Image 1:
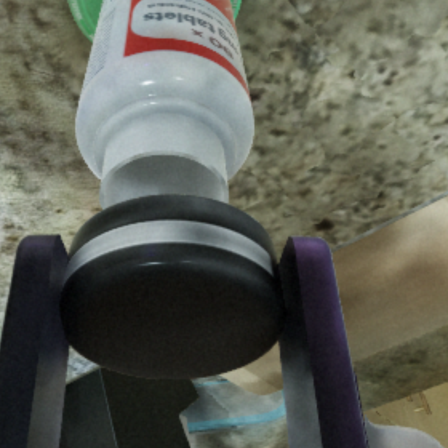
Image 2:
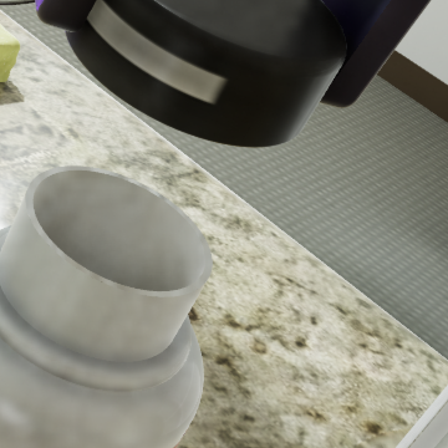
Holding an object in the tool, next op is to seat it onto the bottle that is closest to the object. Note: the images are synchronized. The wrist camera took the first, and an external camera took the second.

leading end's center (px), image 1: (172, 259)
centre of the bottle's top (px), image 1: (164, 198)
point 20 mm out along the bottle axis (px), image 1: (163, 269)
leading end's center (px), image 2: (185, 67)
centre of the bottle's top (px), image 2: (120, 227)
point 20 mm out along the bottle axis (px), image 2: (173, 123)
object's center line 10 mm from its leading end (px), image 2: (213, 11)
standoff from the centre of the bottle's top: 24.7 mm
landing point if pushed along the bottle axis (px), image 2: (122, 193)
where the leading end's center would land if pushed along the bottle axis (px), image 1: (172, 169)

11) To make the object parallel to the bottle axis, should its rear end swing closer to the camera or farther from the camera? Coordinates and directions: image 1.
closer

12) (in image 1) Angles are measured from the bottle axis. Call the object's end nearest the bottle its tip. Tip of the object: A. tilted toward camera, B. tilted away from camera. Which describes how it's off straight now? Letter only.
A

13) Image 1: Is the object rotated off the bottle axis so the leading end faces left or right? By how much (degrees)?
right, 1 degree

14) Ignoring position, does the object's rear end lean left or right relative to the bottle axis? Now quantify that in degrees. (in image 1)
left, 1 degree

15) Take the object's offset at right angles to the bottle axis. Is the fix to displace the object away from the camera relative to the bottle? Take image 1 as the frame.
Yes

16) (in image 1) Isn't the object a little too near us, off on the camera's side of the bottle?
Yes

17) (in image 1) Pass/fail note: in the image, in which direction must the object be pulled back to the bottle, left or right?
Left

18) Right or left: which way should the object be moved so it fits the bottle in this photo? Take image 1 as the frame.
left
